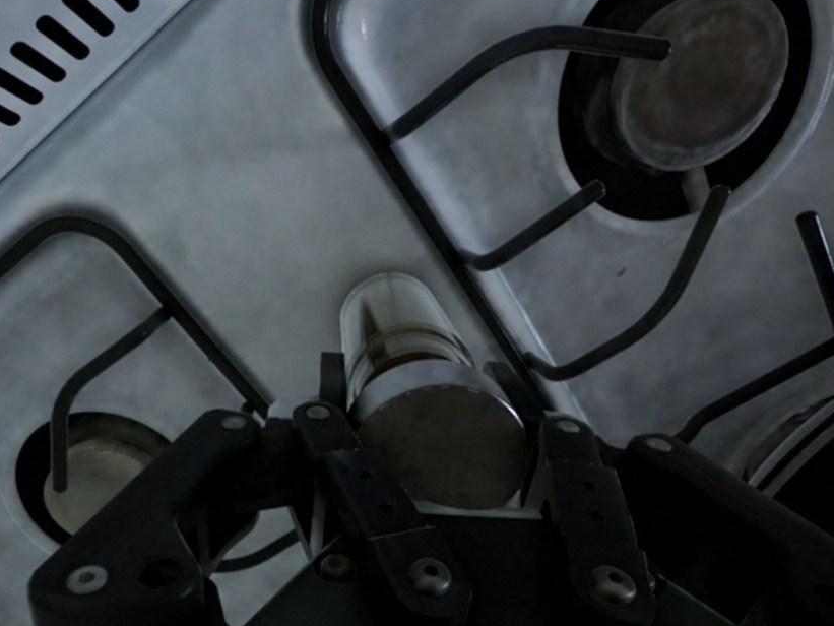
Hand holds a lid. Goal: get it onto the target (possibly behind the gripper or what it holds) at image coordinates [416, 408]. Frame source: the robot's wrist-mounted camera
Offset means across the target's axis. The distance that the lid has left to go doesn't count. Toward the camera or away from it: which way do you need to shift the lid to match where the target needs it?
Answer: Away

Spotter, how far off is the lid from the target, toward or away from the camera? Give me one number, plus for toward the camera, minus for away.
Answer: +1.7 mm

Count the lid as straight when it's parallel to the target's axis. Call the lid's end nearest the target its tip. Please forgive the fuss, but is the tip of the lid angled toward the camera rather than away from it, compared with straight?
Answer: Yes

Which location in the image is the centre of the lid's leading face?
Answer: (426, 437)

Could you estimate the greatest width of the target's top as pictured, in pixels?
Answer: 133 px

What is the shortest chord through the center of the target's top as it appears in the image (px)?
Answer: 116 px

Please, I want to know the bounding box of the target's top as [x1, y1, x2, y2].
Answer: [350, 345, 482, 465]

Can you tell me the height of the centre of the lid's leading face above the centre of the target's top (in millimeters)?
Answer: 20.7 mm

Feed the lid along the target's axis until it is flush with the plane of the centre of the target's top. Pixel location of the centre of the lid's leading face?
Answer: (415, 403)
